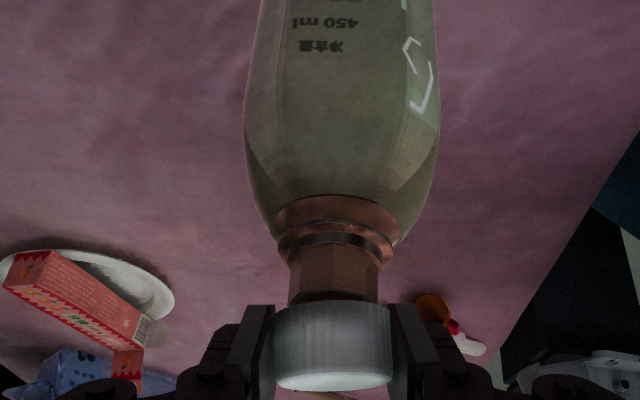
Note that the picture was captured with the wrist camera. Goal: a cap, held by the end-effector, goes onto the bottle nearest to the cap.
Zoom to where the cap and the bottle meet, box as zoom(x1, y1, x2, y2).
zoom(240, 200, 440, 400)
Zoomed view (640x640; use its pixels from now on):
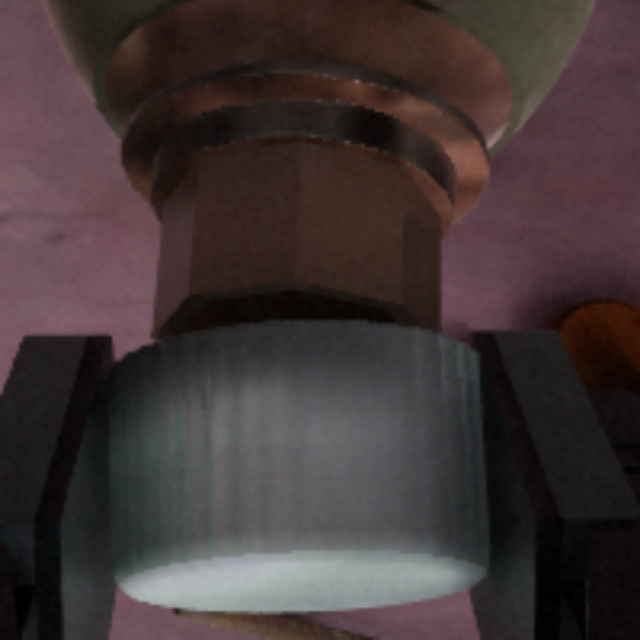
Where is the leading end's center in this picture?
(294, 369)
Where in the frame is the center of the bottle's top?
(295, 345)
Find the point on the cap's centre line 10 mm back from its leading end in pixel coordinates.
(300, 500)
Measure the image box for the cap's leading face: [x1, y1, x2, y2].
[109, 318, 480, 412]
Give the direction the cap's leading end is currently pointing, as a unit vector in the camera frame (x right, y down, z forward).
[-0.03, -0.91, 0.42]
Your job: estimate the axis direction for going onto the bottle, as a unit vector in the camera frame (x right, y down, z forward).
[0.06, -0.83, 0.56]
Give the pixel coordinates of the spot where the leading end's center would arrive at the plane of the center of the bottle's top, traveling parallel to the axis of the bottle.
(297, 308)
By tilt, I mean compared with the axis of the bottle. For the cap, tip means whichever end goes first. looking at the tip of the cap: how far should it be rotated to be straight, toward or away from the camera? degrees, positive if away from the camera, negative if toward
+9°
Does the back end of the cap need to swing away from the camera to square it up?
No
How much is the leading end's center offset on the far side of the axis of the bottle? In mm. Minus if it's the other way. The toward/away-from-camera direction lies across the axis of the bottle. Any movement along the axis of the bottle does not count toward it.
-7
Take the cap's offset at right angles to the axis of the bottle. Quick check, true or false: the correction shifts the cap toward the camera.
False
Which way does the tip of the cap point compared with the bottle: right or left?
Left
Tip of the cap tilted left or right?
Left
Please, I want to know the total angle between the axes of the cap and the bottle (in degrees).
10
